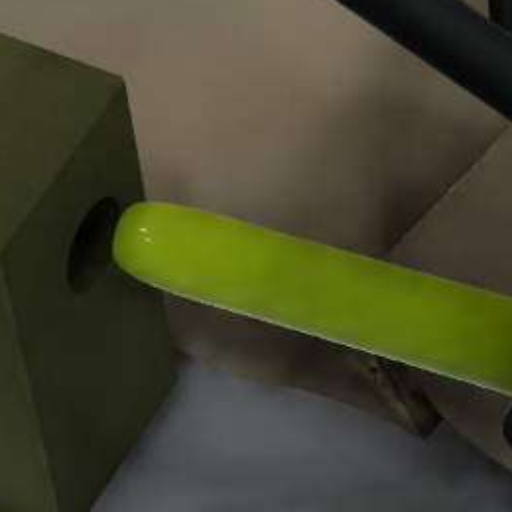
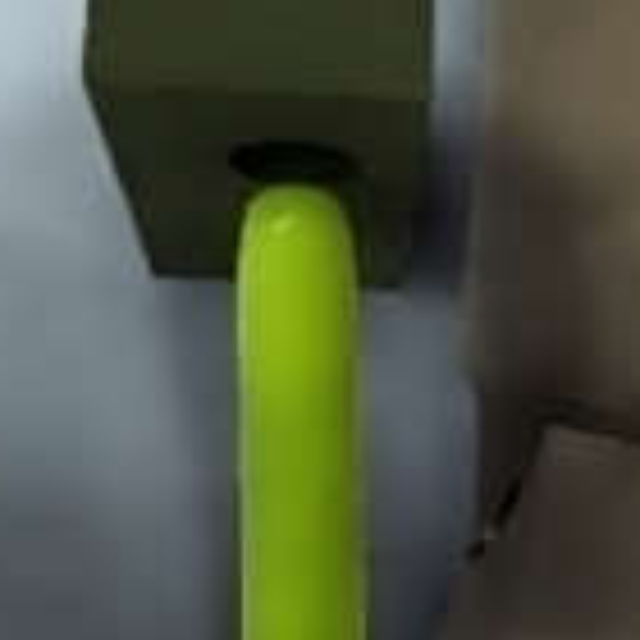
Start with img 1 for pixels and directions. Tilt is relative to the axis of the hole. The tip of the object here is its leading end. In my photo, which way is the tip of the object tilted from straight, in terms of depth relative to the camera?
Toward the camera
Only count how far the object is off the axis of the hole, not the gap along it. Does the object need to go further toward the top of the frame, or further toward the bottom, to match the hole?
Further toward the bottom
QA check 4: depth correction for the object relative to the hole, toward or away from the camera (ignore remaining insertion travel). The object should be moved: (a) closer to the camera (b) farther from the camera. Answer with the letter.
b
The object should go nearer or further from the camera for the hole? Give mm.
Further, 4 mm.
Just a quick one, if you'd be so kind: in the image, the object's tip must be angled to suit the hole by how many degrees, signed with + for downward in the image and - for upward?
-5°
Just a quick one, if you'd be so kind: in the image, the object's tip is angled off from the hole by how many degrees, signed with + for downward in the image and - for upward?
+5°
